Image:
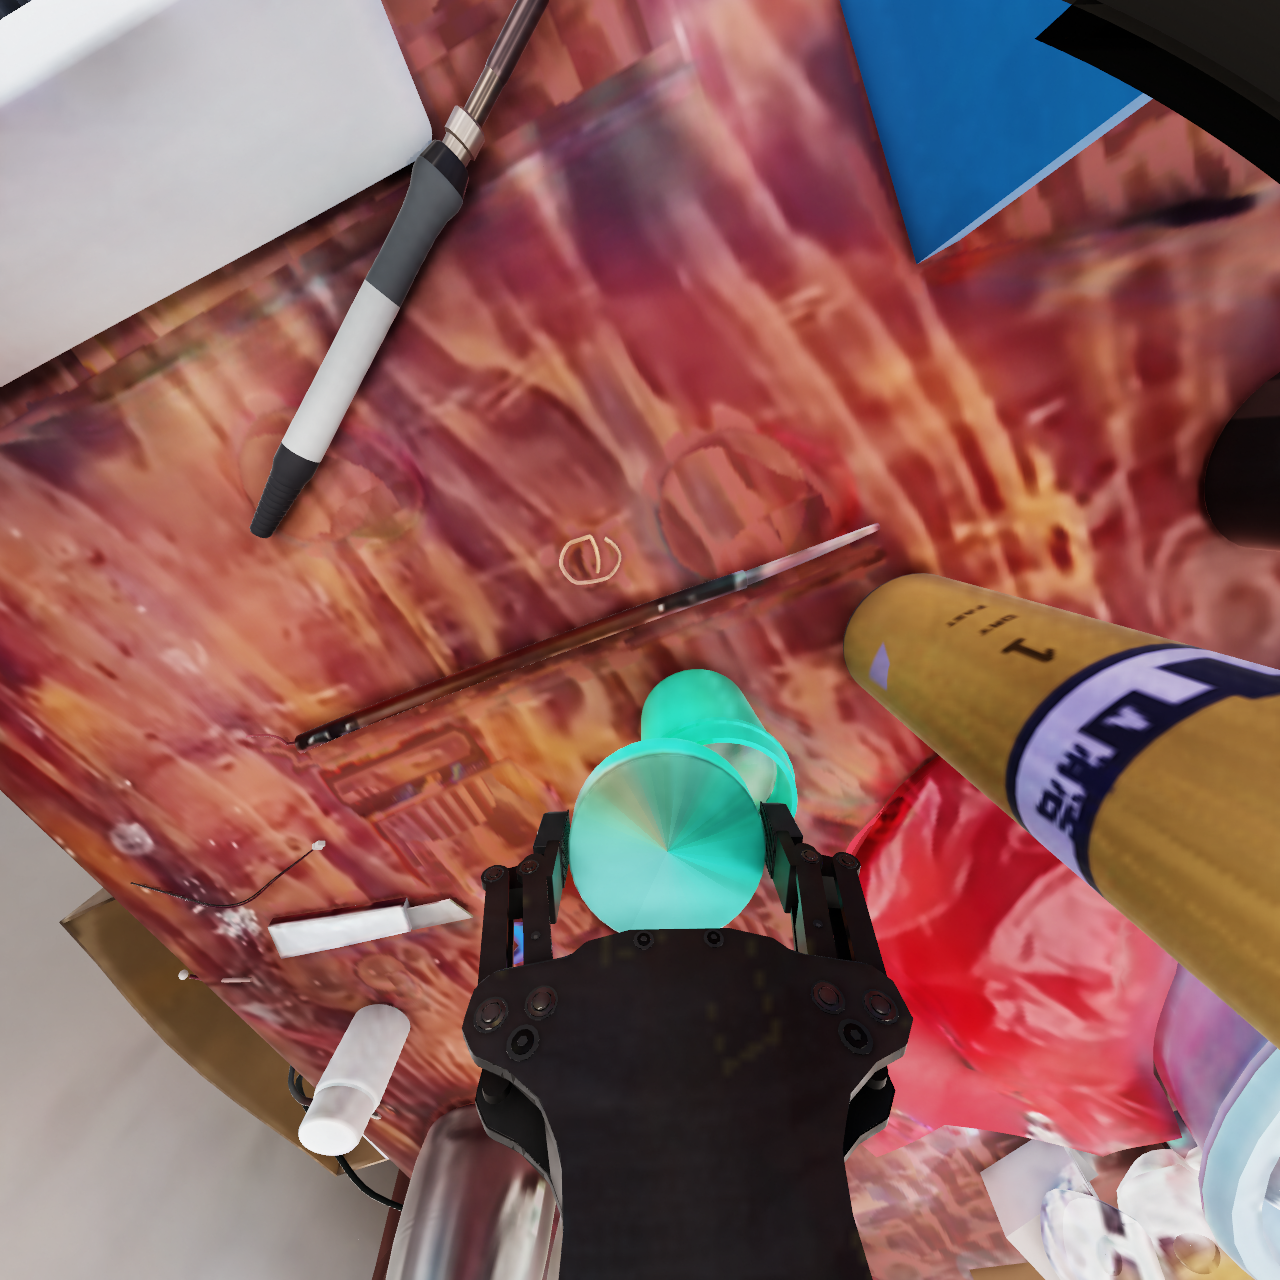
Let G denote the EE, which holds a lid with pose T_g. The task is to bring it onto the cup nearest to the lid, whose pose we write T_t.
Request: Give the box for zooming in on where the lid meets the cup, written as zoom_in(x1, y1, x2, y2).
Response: zoom_in(450, 570, 920, 1040)
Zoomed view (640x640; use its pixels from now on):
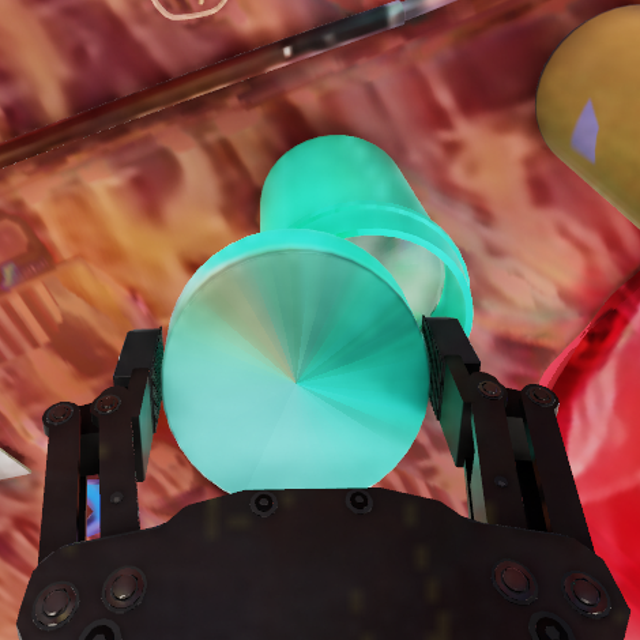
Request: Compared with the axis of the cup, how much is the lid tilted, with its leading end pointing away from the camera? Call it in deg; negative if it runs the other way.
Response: 14
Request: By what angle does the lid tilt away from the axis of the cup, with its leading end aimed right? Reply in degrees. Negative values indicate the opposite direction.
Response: -2
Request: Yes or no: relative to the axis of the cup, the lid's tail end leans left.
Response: No
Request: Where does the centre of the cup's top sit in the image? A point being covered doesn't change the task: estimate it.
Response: [366, 323]
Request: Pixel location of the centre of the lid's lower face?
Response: [292, 351]
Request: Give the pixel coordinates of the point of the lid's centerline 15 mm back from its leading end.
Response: [295, 382]
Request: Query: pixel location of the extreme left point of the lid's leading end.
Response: [168, 374]
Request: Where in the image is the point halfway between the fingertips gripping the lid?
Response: [291, 341]
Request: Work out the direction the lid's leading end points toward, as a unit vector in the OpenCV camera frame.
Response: [-0.01, -0.07, 1.00]
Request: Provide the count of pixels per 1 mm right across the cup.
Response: 3.6
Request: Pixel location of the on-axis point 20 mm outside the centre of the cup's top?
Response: [381, 376]
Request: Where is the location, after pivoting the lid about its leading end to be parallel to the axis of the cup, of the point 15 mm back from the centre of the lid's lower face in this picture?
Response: [296, 395]
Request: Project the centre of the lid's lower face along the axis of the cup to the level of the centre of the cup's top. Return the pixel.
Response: [289, 327]
